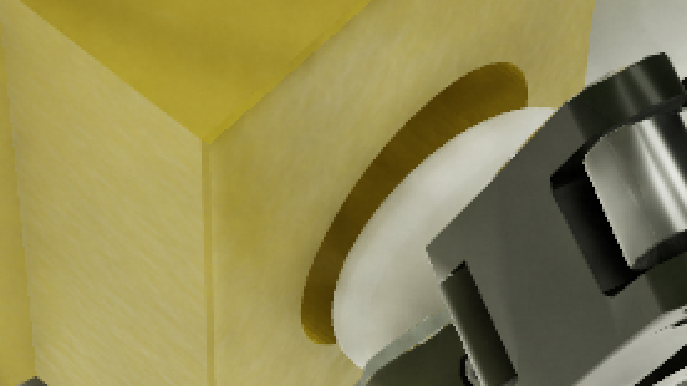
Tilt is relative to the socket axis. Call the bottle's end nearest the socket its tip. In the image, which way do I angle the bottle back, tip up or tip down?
Tip down
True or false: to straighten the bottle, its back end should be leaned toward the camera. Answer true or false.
false
